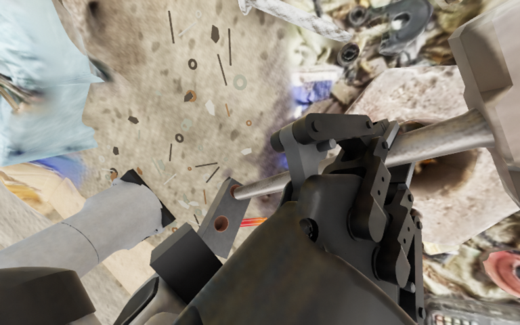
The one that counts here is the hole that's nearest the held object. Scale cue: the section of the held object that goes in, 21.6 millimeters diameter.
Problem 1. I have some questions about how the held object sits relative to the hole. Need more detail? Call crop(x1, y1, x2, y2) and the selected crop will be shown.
crop(190, 140, 290, 240)
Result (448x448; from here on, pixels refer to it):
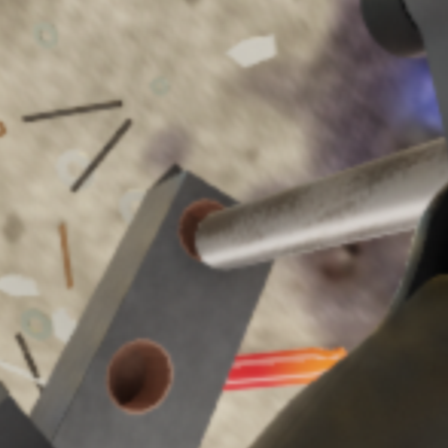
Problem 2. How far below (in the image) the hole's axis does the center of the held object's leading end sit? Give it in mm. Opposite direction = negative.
5.0
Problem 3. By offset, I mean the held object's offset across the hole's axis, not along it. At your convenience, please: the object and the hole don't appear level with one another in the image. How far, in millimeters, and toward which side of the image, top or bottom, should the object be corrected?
Toward the top, 5.0 mm
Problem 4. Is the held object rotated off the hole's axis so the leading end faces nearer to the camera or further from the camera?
nearer
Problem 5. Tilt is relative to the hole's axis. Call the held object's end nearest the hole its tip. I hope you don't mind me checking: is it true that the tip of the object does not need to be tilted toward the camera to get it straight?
Yes
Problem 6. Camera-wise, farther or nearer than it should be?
Nearer
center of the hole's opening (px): [207, 230]
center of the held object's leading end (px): [217, 241]
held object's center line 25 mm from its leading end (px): [257, 230]
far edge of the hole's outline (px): [232, 223]
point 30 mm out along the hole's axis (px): [242, 219]
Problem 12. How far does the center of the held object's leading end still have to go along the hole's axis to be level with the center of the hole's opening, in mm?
Unclear from this far: roughly 9 to 40 mm. A closer look would settle it.
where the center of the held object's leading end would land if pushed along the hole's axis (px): [201, 245]
